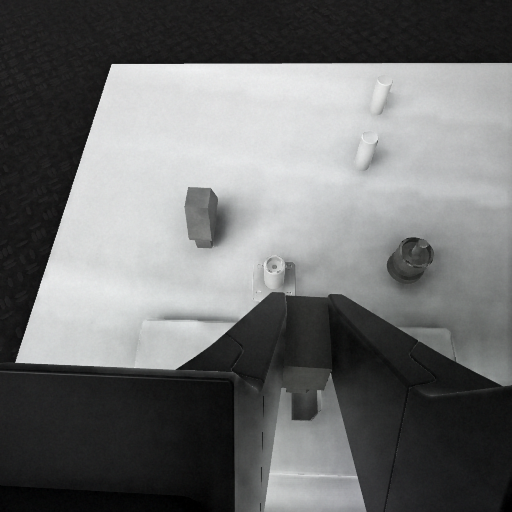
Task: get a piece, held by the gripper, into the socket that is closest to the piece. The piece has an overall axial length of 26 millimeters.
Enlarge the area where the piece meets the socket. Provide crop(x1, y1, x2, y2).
crop(220, 290, 390, 460)
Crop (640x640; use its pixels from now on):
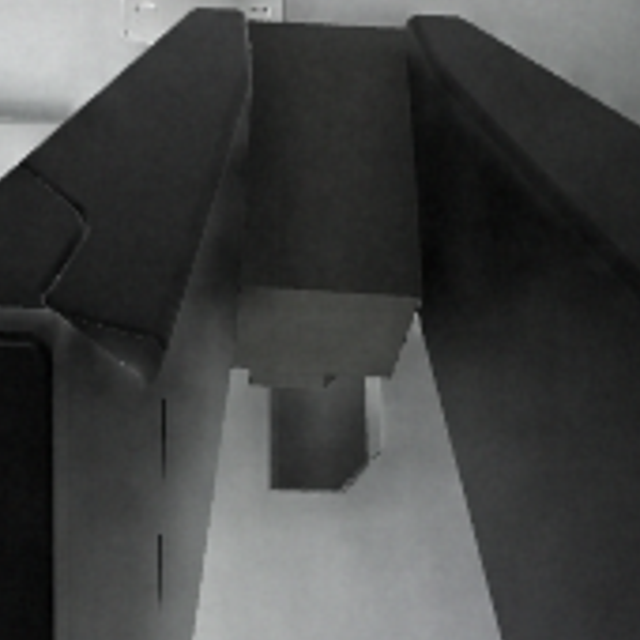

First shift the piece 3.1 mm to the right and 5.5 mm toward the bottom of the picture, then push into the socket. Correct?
No. Swing the piece's upper end 11.2° toward the bottom of the picture, pivoting on its bottom. Then make that move, and slide it straight in.
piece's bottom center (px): (298, 291)
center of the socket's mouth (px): (324, 382)
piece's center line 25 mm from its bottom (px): (326, 157)
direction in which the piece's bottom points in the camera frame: [0.01, 0.62, 0.79]

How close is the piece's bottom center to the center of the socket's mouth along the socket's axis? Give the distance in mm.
Hard to tell when looking along the axis: probably 11 to 26 mm. A look from the side would settle it.
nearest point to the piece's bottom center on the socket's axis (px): (339, 359)
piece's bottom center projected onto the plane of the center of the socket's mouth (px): (287, 320)
